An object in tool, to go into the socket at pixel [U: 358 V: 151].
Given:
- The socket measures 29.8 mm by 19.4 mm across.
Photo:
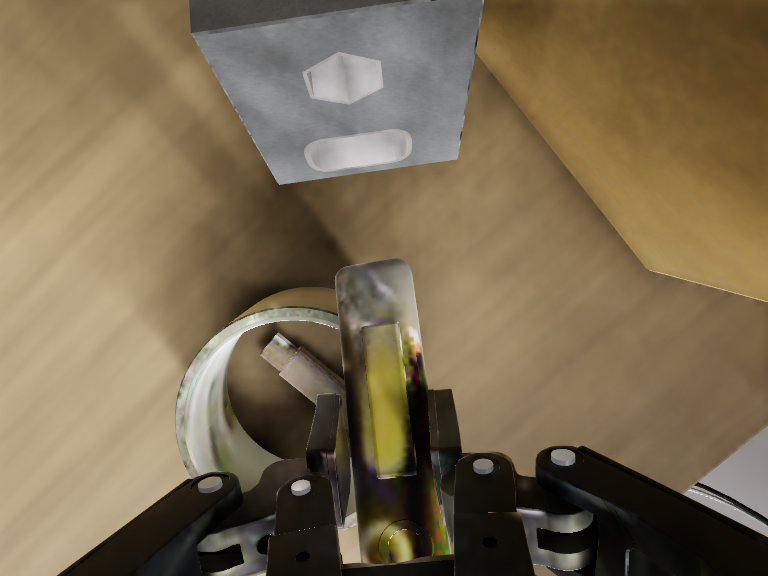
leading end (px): [372, 265]
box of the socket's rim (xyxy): [309, 131, 406, 169]
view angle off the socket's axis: 62°
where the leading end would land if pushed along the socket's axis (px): [361, 179]
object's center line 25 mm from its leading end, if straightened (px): [381, 339]

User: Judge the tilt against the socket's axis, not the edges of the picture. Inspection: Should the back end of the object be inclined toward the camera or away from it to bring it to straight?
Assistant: The back end should be inclined 5° away from the camera.

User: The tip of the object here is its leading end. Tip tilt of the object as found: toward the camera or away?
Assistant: As found, the tip is tilted 5° away from the camera.

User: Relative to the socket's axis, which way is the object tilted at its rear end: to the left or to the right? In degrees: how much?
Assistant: left, 1°

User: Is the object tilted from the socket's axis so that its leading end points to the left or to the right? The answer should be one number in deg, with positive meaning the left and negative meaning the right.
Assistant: -1

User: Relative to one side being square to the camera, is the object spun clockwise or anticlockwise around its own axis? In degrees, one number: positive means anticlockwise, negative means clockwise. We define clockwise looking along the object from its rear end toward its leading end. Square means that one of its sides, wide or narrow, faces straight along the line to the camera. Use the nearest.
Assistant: 9

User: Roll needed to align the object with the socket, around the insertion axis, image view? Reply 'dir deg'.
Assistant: cw 7

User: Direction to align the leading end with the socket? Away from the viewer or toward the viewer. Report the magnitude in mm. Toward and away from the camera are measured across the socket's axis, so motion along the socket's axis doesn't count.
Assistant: toward, 20.3 mm

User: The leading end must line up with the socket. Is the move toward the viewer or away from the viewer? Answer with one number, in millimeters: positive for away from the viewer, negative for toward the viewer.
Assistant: -20.3

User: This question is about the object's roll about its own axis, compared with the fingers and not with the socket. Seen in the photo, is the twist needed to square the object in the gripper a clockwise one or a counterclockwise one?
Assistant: It's a clockwise twist.

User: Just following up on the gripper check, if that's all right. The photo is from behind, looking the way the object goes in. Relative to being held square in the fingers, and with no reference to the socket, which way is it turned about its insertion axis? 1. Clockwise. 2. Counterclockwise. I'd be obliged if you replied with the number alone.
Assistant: 2
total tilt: 5°
